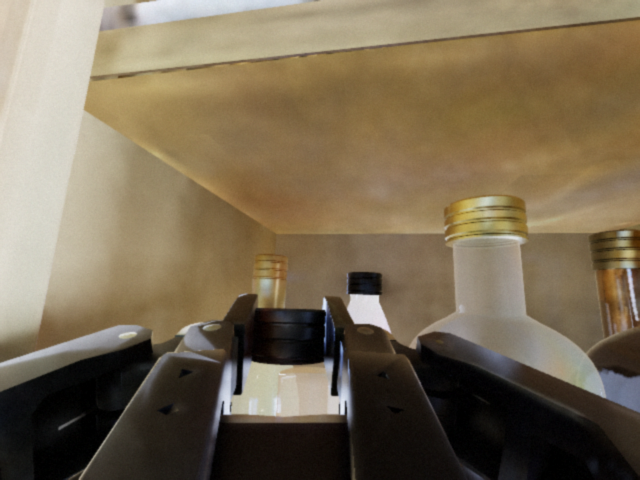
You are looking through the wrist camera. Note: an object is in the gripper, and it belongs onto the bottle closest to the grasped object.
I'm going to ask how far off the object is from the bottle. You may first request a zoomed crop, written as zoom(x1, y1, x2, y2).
zoom(170, 240, 390, 460)
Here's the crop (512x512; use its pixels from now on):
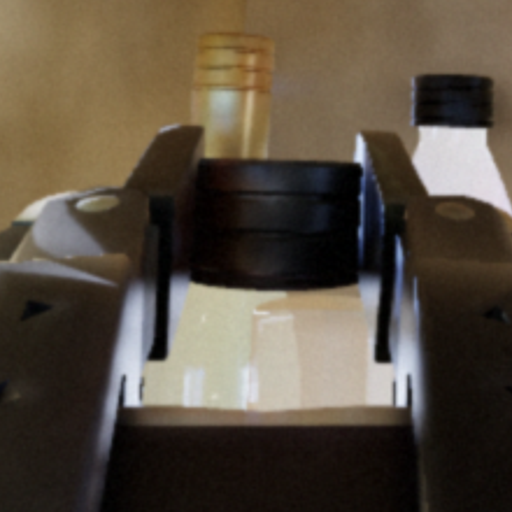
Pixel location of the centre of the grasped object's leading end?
(275, 277)
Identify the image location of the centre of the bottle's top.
(328, 313)
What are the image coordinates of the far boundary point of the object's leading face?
(278, 265)
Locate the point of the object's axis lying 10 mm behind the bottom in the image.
(278, 214)
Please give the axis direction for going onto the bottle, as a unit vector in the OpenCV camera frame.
[-0.04, 0.98, -0.18]
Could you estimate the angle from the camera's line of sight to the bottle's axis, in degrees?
76 degrees
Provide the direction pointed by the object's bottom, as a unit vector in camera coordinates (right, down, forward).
[-0.03, 0.97, -0.24]
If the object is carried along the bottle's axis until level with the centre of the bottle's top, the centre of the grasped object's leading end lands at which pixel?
(273, 311)
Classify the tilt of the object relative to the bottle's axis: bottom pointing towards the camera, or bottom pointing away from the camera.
towards
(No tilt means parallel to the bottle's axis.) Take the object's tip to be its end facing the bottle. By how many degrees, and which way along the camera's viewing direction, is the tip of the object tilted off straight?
4° toward the camera
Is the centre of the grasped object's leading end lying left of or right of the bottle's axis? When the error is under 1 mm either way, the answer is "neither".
left
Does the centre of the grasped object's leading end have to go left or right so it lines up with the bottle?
right
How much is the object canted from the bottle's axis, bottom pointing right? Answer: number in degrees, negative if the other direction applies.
0
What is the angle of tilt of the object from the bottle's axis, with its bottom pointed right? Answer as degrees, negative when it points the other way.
0
